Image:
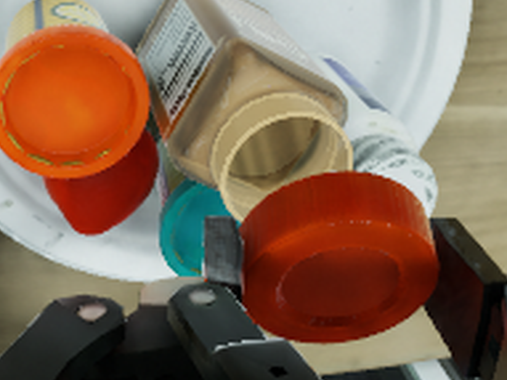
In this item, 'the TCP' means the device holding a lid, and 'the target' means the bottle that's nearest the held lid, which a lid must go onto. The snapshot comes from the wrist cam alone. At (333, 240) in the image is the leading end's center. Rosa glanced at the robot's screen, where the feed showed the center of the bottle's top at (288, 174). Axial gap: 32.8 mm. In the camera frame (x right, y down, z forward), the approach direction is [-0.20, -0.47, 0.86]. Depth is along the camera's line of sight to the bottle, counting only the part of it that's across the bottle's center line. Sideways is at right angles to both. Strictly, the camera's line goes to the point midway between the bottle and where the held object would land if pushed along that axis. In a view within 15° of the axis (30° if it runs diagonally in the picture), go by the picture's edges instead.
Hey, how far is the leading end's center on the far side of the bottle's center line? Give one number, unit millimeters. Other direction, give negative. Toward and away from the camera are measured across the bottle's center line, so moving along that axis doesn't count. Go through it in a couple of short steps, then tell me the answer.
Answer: Leading end at (333, 240), bottle at (288, 174)
Gap along the axis ≈ 32.8 mm
Pushed straight on, it lands at (286, 167)
Its miss has a component of 6.9 px towards the camera
Scale that way ≈ 3.05 px/mm
Offset = 6.9 / 3.05 = 2.3 mm
Final answer: -2.3

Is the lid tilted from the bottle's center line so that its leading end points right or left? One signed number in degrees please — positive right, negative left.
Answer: 17

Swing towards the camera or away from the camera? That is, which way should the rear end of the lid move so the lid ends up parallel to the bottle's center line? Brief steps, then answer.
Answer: Leading end at (333, 240)
10 mm back along its center line: (339, 275)
If it were straight, that would be at (349, 267)
The difference has a component of 2.2 px away from the camera
At about 3.19 px/mm, that's 2.2 / 3.19 = 0.7 mm
Its rear end leans asin(0.7 / 10) = 4° that way, so its leading end points towards the camera
Final answer: towards

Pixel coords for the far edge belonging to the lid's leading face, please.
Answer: (366, 290)

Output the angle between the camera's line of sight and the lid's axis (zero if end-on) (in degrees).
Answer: 50

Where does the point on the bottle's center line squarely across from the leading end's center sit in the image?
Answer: (335, 247)
